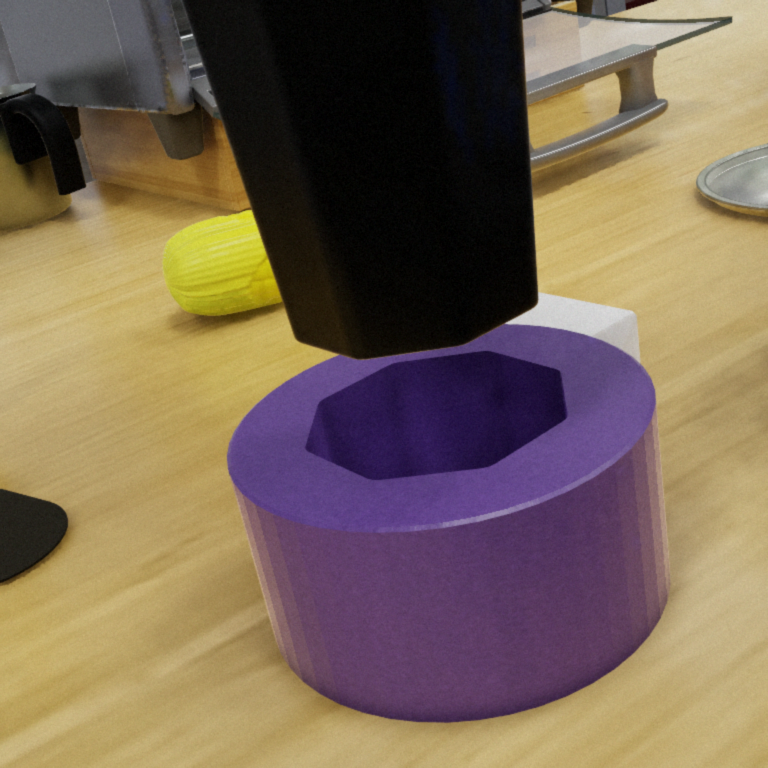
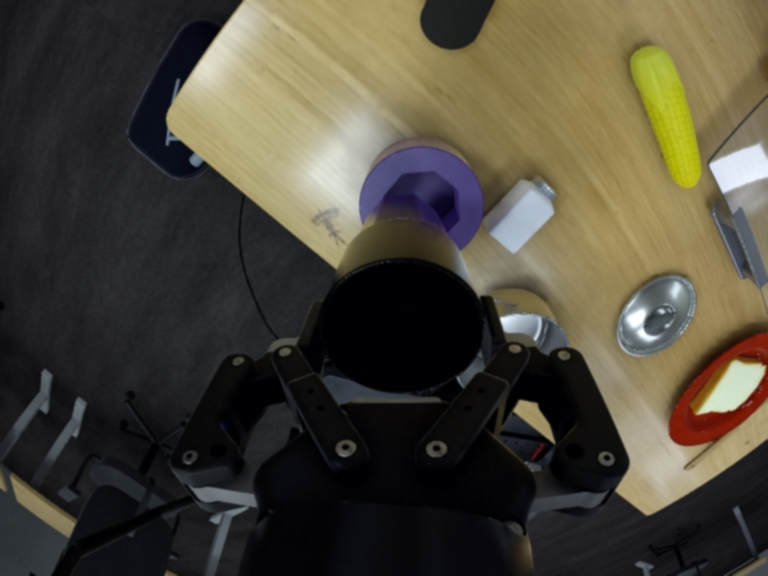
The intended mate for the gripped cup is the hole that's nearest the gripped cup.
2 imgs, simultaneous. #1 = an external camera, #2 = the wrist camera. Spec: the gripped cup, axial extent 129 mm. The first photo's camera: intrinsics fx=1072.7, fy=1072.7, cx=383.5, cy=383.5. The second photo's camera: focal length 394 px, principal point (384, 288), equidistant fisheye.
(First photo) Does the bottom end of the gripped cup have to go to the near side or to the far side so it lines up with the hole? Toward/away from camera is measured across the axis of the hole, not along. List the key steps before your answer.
The first photo: leading end at (417, 307), hole at (435, 409)
The second photo: leading end at (402, 227), hole at (421, 208)
Let g be the gap along the axis, d the offset away from the first photo's camera, and s the offset to the right in the first photo
s ≈ 0.1 mm
In the first photo it looks 21.7 mm out along the axis: 0.9 g + 0.44 d = 21.7
In the second photo it looks -15.2 mm across the axis (right is positive): 0.99 d + 0.11 s = -15.2
Solving: g = 31.6 mm, d = -15.4 mm
So: far side
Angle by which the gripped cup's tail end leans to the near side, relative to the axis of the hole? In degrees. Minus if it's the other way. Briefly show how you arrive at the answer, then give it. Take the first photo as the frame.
If it were straight, the gripped cup would be seen about 69° from end-on
It's seen about 70° from end-on
Its tail end leans 70 - 69 = 1° to the far side, so its leading end points to the near side
So: -1
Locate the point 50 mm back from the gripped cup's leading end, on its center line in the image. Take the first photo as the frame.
(372, 67)
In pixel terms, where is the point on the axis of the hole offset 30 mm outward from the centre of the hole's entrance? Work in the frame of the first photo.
(414, 291)
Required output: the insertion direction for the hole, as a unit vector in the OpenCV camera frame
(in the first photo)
[0.18, 0.89, 0.42]
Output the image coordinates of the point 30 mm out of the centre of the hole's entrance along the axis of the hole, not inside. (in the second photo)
(423, 222)
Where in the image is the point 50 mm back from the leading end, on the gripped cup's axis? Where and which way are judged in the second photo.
(402, 257)
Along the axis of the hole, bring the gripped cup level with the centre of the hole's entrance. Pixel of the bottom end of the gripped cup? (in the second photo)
(403, 212)
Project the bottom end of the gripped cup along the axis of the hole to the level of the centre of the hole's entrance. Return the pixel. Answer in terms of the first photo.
(441, 439)
